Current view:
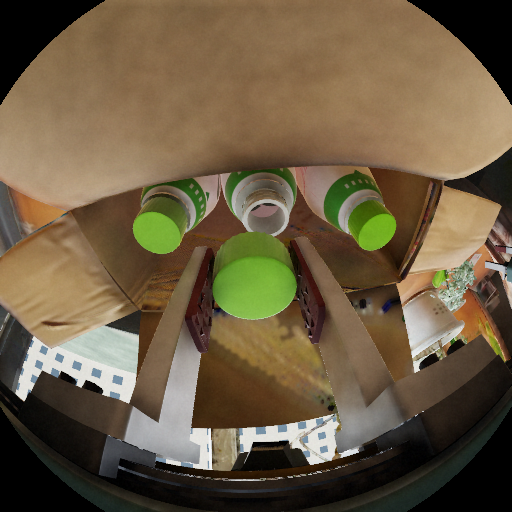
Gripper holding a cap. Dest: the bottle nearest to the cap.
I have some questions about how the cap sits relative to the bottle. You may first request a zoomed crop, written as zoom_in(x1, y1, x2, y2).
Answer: zoom_in(170, 180, 340, 350)
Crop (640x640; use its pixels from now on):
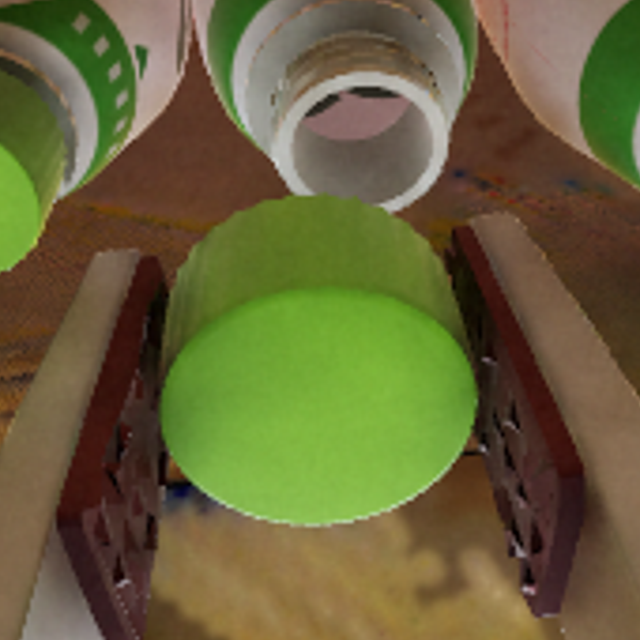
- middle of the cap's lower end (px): [311, 323]
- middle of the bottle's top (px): [363, 149]
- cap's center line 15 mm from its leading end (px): [319, 415]
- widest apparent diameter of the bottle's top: 171 px
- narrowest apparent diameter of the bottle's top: 143 px
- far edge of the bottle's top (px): [369, 217]
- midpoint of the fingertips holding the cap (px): [311, 303]
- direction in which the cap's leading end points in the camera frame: [-0.06, -0.53, 0.84]
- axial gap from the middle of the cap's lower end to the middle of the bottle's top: 33.6 mm
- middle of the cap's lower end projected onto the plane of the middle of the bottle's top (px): [300, 156]
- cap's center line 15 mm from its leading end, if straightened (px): [319, 433]
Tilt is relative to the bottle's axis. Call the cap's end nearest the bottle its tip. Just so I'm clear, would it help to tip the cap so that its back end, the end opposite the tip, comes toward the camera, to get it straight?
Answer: No
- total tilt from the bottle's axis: 10.1°
